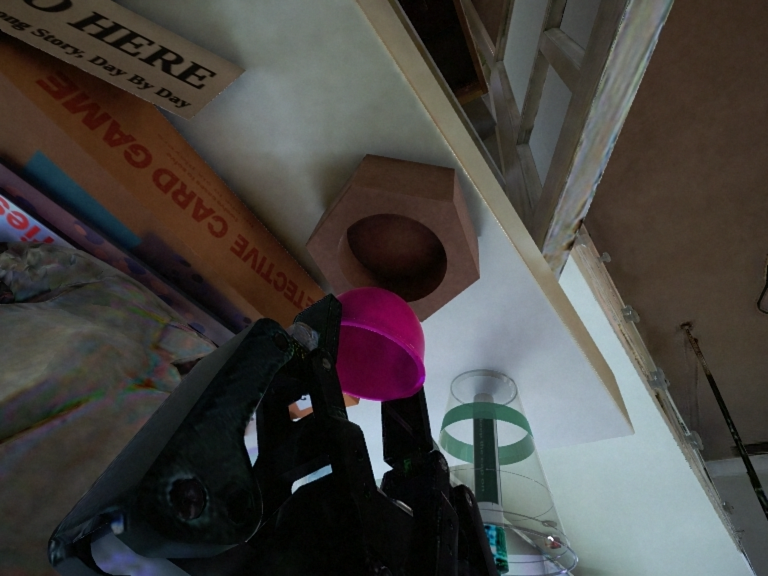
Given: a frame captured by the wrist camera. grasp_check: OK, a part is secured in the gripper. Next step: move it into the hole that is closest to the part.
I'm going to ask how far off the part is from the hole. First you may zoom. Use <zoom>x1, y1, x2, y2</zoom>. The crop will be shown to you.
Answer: <zoom>260, 180, 500, 420</zoom>
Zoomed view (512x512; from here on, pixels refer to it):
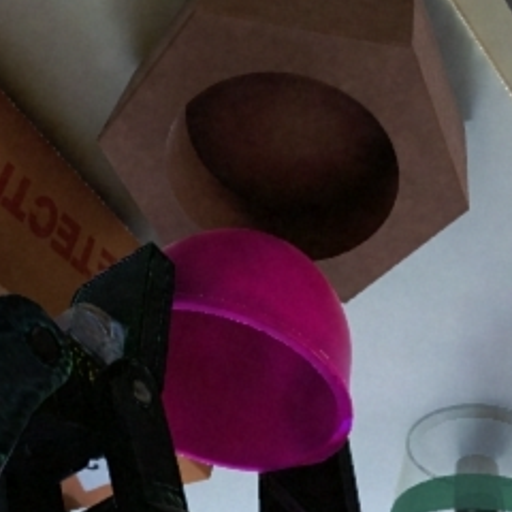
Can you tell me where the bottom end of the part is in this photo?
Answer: [254, 278]
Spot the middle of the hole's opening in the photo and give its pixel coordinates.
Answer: [280, 176]
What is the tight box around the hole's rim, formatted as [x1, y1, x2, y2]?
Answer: [165, 72, 399, 262]
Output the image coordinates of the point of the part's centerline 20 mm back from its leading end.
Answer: [231, 342]
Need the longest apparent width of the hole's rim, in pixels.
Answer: 237
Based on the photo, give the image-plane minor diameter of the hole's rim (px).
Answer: 187
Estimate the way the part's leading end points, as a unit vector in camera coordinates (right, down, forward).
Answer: [0.24, -0.68, 0.70]
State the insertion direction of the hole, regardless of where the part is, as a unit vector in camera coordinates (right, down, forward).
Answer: [0.16, -0.65, 0.74]
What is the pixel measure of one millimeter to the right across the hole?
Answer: 4.2
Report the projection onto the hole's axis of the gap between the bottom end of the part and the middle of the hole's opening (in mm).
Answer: 14.2
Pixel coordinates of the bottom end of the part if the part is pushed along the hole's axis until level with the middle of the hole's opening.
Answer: [263, 240]
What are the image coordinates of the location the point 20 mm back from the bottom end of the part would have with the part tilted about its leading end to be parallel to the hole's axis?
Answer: [238, 340]
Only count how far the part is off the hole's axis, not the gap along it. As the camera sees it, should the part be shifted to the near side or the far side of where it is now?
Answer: the near side
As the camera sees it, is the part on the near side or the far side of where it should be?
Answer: the far side
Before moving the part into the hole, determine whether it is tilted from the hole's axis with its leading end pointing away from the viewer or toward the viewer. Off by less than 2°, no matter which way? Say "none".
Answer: toward
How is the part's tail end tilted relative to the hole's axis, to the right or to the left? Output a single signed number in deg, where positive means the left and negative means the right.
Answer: 4.1
